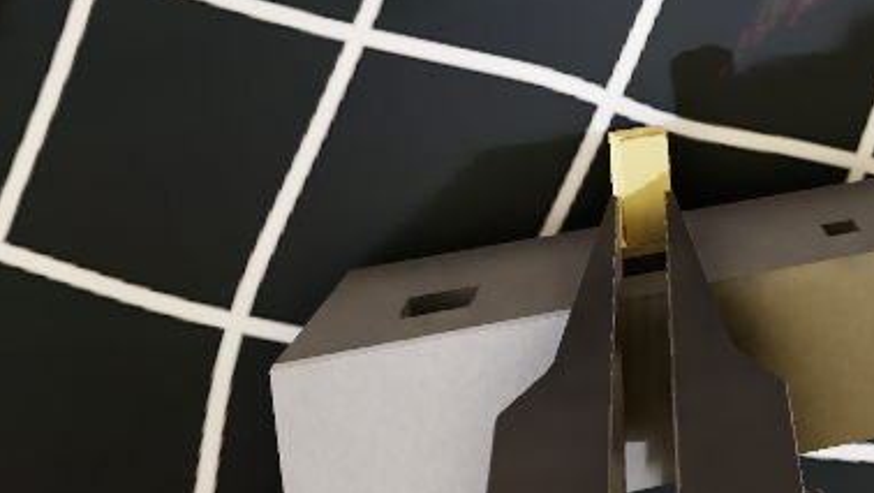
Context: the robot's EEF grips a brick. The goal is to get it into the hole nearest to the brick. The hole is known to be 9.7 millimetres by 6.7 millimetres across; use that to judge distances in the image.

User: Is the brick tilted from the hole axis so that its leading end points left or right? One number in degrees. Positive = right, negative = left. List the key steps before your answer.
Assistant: Leading end at (645, 240)
10 mm back along its center line: (641, 170)
If it were straight, that would be at (636, 171)
The difference has a component of 4.7 px right
At about 7.03 px/mm, that's 4.7 / 7.03 = 0.7 mm
Its back end leans asin(0.7 / 10) = 4° that way, so its leading end points left
Answer: -4

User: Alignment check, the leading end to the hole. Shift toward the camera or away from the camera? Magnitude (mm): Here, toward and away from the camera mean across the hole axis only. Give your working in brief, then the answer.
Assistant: Leading end at (645, 240), hole at (646, 263)
Gap along the axis ≈ 1.7 mm
Pushed straight in, it lands at (647, 252)
Its miss has a component of 10.8 px away from the camera
Scale that way ≈ 2.68 px/mm
Offset = 10.8 / 2.68 = 4.0 mm
Answer: Toward, 4.0 mm

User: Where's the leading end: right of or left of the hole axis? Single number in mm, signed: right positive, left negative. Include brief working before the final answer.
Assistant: Leading end at (645, 240), hole at (646, 263)
Gap along the axis ≈ 1.7 mm
Pushed straight in, it lands at (647, 252)
Its miss has a component of 2.7 px right
Scale that way ≈ 7.18 px/mm
Offset = 2.7 / 7.18 = 0.4 mm
Answer: +0.4

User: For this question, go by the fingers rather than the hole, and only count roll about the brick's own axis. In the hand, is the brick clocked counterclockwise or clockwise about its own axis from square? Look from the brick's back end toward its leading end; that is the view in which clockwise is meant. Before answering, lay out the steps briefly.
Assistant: Across its leading end, its midline runs from (619, 245) to (671, 235)
Square in the fingers, that would run from (618, 243) to (672, 237)
So it's rolled about 16° counterclockwise
Answer: Counterclockwise

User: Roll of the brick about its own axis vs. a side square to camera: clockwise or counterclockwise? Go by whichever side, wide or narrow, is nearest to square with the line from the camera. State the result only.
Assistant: Counterclockwise

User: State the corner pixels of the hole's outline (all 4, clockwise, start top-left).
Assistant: (611, 260), (679, 248), (682, 266), (610, 280)

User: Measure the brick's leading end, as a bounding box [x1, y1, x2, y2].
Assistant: [616, 231, 673, 250]
